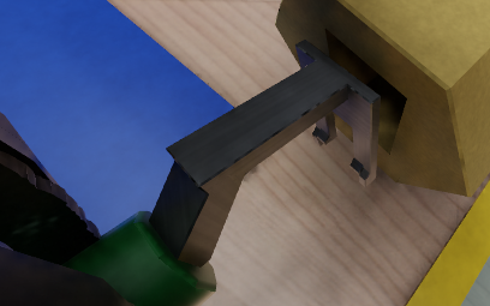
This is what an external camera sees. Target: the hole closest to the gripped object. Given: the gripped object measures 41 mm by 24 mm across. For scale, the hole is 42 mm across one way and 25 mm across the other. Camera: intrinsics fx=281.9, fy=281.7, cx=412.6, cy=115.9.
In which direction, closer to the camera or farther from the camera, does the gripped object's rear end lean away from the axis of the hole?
closer
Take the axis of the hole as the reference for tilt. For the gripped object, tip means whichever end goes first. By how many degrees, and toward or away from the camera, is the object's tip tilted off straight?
7 degrees, away from the camera.
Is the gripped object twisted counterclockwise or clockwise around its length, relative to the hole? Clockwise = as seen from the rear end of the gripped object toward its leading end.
counterclockwise
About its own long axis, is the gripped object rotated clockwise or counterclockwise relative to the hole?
counterclockwise
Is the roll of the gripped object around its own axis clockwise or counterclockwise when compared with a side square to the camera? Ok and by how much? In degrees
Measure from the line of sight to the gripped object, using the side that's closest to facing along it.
29 deg counterclockwise
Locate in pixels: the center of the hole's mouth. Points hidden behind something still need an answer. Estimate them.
(364, 104)
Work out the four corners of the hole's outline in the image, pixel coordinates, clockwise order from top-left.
(324, 27), (407, 98), (389, 154), (338, 108)
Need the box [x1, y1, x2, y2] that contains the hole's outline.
[324, 27, 407, 154]
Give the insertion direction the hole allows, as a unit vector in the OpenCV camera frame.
[0.65, -0.64, 0.41]
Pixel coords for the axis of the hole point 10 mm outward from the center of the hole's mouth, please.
(337, 127)
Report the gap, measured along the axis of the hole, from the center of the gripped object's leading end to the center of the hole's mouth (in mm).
7
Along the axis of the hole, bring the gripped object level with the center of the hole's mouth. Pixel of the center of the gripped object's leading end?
(363, 104)
